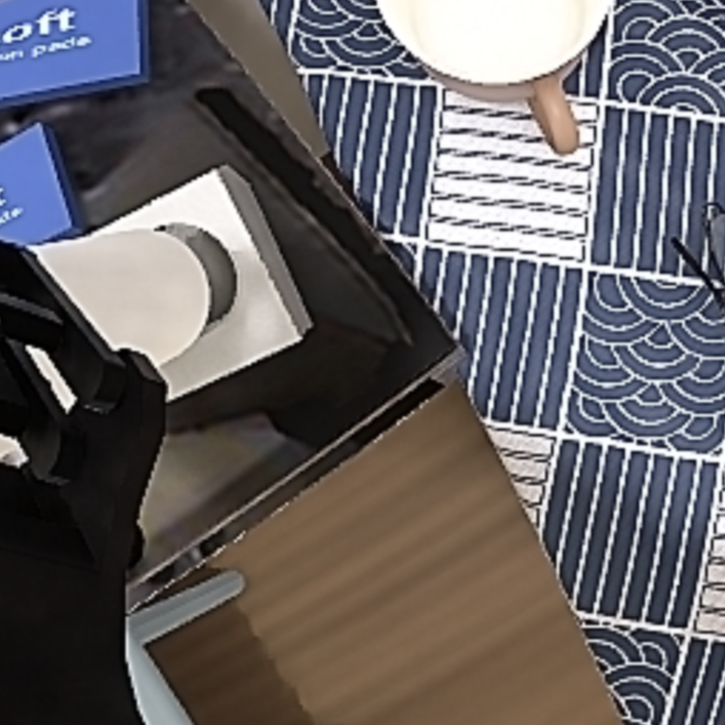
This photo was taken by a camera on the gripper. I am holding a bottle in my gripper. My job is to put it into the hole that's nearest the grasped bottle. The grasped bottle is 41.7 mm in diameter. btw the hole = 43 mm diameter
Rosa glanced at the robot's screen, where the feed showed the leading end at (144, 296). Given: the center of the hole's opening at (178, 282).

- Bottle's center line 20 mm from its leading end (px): (123, 303)
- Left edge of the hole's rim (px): (120, 279)
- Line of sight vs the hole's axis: 14°
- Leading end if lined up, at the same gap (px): (144, 312)
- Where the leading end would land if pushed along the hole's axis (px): (178, 268)
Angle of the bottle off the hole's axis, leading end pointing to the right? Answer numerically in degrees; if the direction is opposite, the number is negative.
6
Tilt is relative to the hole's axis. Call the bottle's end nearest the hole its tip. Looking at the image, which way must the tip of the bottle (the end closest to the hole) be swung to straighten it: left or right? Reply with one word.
left
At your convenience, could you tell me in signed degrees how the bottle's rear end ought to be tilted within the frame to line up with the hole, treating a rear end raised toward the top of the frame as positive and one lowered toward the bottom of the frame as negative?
-3°
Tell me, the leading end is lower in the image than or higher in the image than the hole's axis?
Higher
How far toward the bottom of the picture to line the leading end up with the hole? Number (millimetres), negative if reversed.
5.2
